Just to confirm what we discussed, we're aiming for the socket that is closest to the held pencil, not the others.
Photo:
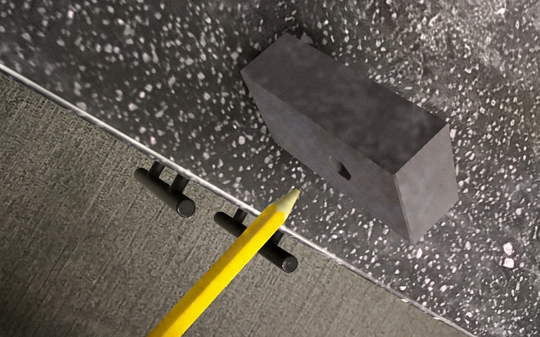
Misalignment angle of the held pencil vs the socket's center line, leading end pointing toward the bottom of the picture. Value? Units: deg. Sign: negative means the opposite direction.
-4
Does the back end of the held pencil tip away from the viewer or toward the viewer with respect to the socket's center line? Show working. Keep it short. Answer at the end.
If it were straight, the held pencil would be seen about 78° from end-on
It's seen about 68° from end-on
Its back end leans 78 - 68 = 10° toward the viewer, so its leading end points away from the viewer
Final answer: Toward
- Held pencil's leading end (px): [298, 189]
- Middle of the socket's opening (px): [339, 168]
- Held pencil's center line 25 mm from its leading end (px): [245, 246]
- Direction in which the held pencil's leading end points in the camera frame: [0.64, -0.67, 0.37]
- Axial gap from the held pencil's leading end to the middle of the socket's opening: 14.8 mm
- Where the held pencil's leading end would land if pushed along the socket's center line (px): [331, 158]
